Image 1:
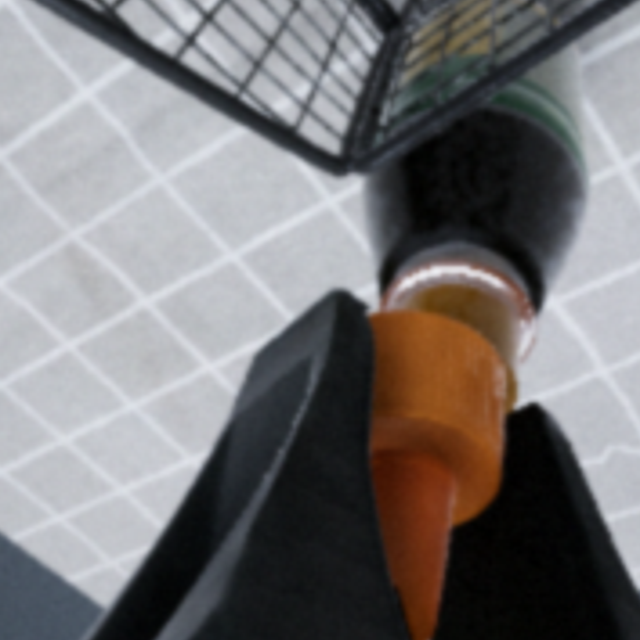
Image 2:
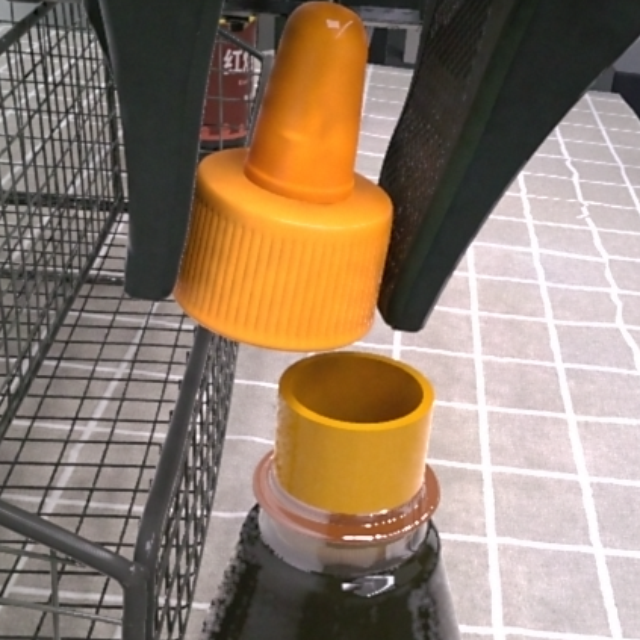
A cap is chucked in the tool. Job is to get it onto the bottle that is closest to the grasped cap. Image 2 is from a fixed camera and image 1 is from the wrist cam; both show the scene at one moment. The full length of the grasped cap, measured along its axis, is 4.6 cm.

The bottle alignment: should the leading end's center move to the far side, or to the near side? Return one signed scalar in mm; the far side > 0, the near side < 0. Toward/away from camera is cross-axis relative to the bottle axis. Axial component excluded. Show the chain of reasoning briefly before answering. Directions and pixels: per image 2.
Image 2: leading end at (274,301), bottle at (357,388)
Image 1: leading end at (407,378), bottle at (448,389)
Let g be the gap along the axis, d the offset away from image 2's camera, and s the offset to the right in image 2
s ≈ -14.0 mm
In image 2 it looks 12.3 mm out along the axis: 0.87 g + 0.5 d + 0.02 s = 12.3
In image 1 it looks -0.8 mm out along the axis: 0.68 g - 0.49 d + 0.55 s = -0.8
Solving: g = 12.5 mm, d = 3.3 mm
Answer: -3.3
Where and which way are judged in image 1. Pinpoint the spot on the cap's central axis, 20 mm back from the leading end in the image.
(399,480)
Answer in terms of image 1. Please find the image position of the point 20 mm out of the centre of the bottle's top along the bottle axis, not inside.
(437,471)
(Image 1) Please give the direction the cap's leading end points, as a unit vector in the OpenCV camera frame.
[0.06, -0.67, 0.74]
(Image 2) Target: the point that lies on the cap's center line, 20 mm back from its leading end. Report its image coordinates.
(297,182)
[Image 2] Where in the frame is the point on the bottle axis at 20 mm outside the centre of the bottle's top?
(368,274)
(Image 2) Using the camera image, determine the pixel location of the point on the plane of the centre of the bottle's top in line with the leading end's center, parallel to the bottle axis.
(270,371)
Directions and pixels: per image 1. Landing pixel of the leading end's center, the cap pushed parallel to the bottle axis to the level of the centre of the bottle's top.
(416,330)
